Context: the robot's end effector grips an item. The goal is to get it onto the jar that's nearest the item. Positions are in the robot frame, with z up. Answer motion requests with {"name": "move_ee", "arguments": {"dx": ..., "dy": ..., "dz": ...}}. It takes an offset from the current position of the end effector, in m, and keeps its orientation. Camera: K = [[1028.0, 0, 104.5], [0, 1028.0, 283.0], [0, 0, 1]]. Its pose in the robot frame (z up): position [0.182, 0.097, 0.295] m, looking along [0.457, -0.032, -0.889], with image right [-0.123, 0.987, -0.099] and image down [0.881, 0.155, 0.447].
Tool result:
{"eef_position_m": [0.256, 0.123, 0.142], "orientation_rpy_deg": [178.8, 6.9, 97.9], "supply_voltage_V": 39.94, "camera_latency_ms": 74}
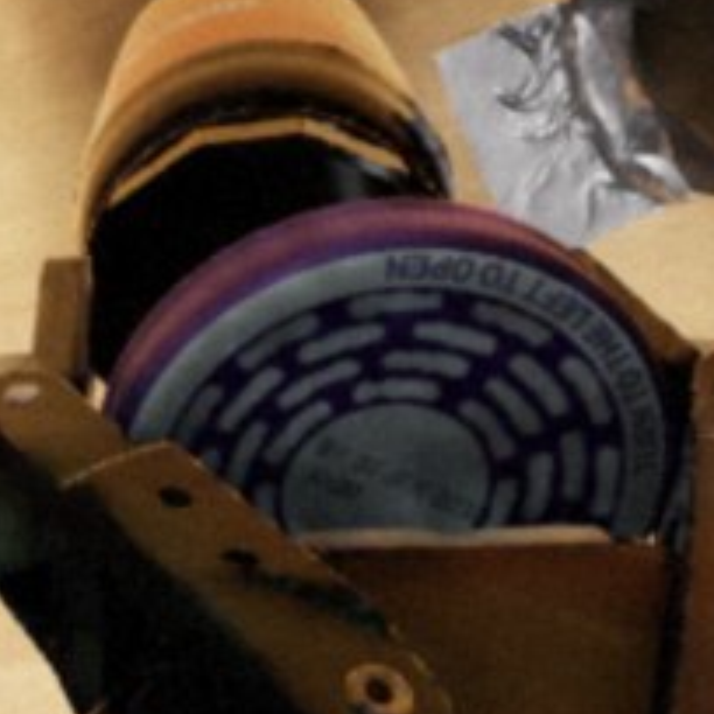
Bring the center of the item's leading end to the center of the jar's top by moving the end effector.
{"name": "move_ee", "arguments": {"dx": 0.003, "dy": -0.010, "dz": -0.039}}

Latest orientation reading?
[178.8, 6.9, 97.9]
